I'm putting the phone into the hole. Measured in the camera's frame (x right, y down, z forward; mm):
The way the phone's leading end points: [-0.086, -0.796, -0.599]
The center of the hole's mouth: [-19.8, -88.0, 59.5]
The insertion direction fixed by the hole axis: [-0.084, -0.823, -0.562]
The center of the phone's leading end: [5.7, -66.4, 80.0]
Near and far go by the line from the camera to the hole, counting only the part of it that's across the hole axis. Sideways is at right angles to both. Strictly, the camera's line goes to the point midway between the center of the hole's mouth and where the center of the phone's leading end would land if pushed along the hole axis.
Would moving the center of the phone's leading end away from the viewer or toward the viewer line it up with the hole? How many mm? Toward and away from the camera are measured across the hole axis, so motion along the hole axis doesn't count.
4 mm toward
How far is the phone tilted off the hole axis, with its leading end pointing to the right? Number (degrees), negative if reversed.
0
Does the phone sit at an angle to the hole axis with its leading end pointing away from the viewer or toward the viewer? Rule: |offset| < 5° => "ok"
ok
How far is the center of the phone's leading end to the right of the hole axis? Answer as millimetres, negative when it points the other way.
23
